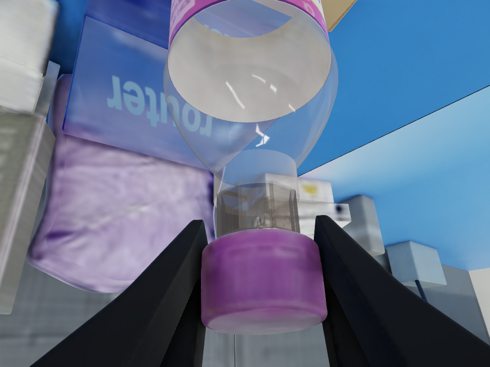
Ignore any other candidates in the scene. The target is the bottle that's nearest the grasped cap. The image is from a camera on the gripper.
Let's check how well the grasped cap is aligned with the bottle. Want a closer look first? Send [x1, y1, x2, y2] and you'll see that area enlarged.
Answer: [160, 180, 340, 360]
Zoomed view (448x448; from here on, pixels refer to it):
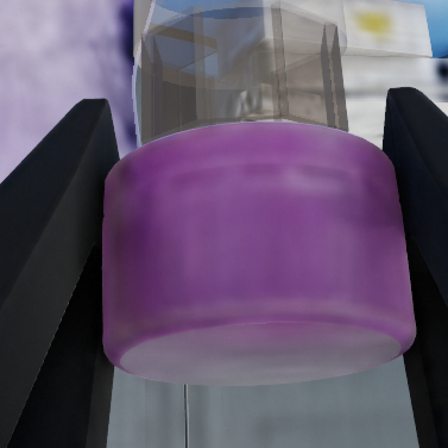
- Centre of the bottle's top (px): (245, 147)
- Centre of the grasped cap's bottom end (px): (248, 185)
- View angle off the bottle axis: 74.3°
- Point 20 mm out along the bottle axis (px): (256, 332)
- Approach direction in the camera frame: [-0.04, -0.90, 0.43]
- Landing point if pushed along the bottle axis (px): (245, 128)
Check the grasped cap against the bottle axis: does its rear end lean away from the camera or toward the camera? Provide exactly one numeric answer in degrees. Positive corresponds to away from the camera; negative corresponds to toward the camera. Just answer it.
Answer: -9.3
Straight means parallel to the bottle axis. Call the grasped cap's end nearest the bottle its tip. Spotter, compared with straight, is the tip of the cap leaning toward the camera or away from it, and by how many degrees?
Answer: Away from the camera, 9.3°
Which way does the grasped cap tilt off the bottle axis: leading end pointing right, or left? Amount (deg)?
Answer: 0.3° left
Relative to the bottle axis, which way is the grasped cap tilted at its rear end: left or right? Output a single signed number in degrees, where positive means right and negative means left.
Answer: 0.3
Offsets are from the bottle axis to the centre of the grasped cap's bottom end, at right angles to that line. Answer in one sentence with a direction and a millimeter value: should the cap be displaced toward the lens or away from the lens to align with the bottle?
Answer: It should be displaced 7.6 mm away from the lens.
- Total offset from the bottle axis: 7.6 mm
